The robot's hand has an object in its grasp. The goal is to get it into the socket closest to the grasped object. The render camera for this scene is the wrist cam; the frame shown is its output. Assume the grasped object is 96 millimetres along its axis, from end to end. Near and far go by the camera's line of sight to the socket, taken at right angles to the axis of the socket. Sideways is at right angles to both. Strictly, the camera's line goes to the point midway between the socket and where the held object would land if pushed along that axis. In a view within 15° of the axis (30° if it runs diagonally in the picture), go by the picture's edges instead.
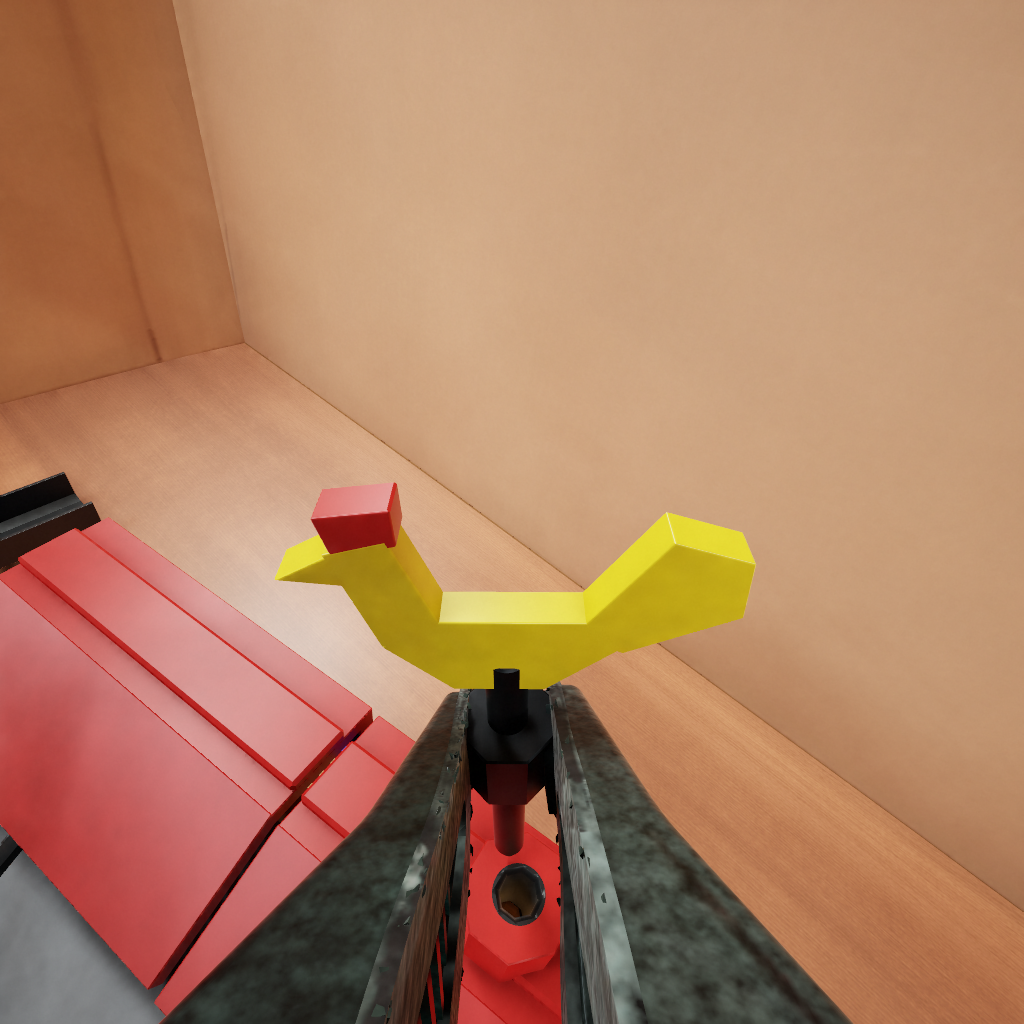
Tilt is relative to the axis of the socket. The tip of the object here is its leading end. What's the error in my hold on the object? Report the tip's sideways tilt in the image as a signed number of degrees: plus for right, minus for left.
7°
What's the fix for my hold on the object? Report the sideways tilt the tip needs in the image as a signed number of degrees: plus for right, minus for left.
-7°
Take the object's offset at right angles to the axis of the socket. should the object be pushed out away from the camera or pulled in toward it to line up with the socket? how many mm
pulled in toward the camera, 5 mm
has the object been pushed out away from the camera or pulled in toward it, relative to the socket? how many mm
pushed out away from the camera, 5 mm
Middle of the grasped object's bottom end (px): x=509, y=850
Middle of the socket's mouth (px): x=518, y=893
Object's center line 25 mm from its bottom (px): x=508, y=799
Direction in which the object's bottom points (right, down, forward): [0.00, 0.75, 0.66]
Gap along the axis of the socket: 3 mm
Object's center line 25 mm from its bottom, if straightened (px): x=525, y=802
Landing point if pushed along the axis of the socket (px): x=507, y=854
